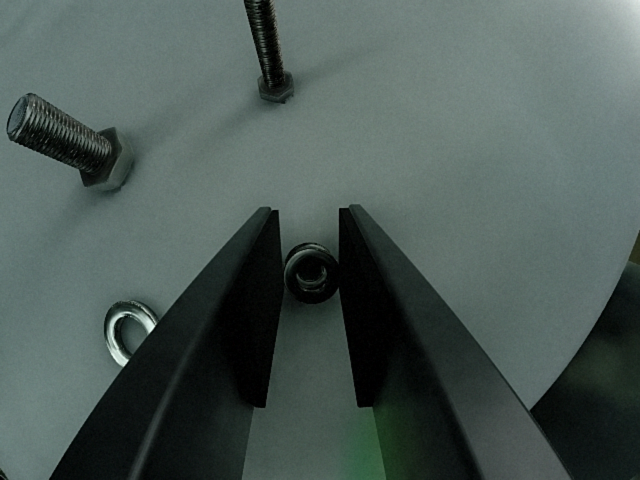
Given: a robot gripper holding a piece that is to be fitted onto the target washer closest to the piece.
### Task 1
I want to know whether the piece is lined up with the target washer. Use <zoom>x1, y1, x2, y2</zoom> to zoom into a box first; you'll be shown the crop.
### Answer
<zoom>250, 220, 350, 320</zoom>
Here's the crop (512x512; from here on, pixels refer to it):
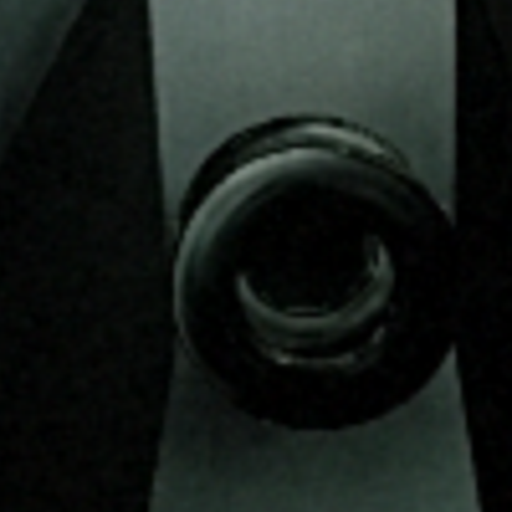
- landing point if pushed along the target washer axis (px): [317, 274]
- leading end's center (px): [316, 283]
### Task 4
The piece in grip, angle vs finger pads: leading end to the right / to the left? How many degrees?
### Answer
Unclear from this view: probably between 18° left and 22° right. A closer look or another angle would help.
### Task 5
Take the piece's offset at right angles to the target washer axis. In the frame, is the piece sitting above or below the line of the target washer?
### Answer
Below
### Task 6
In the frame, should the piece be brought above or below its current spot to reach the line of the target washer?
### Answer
Above
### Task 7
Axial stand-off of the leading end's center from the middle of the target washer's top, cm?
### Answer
Hard to tell when looking along the axis: roughly 0.4 to 1.6 cm. A look from the side would settle it.
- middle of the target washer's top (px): [306, 244]
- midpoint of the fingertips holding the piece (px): [312, 152]
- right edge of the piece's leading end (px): [462, 283]
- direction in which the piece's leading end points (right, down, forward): [-0.02, -0.09, 1.00]
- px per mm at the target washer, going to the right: 13.2
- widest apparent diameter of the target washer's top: 261 px
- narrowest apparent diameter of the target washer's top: 256 px
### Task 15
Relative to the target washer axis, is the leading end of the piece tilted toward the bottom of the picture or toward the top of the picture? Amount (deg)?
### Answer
Unclear from this view: somewhere between 36° up and 10° down. I'd look again from closer, or from another side.
